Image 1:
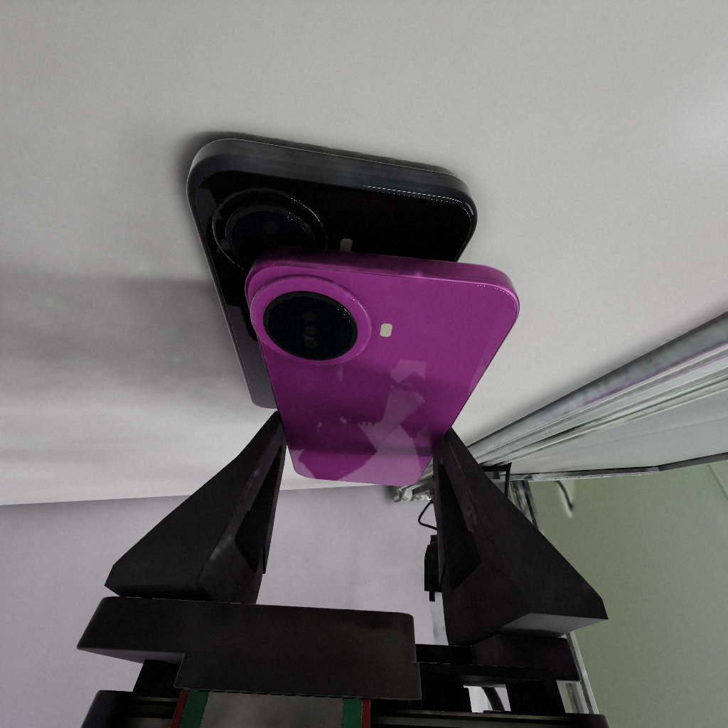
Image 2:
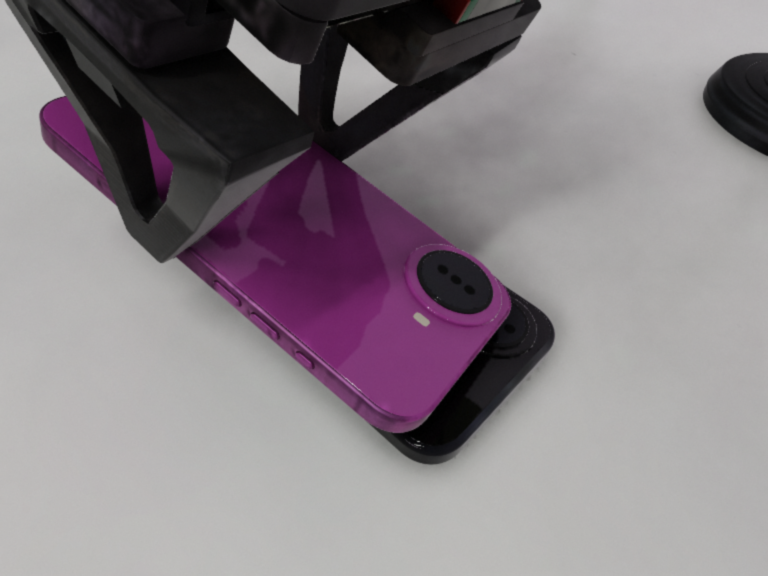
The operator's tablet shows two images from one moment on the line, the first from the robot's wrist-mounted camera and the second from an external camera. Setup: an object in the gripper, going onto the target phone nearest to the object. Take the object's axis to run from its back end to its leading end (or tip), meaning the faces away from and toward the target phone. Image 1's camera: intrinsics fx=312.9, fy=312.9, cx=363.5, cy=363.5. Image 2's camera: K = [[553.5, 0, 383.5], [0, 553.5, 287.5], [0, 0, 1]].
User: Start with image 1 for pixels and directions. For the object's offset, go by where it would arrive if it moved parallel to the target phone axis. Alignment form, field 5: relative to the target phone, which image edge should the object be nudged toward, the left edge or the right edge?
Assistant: Left edge

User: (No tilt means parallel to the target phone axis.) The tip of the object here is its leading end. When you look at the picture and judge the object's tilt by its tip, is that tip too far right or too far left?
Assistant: The tip is too far right.

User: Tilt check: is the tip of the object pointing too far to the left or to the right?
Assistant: right

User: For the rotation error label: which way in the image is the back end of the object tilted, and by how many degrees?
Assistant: Left, 8.0°

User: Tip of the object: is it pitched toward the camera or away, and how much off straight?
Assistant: Away, 11.3°

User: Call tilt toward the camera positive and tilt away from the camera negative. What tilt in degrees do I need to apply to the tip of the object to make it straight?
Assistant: +11.3°

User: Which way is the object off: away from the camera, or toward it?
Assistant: away

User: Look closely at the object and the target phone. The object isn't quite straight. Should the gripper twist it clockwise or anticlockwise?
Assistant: clockwise
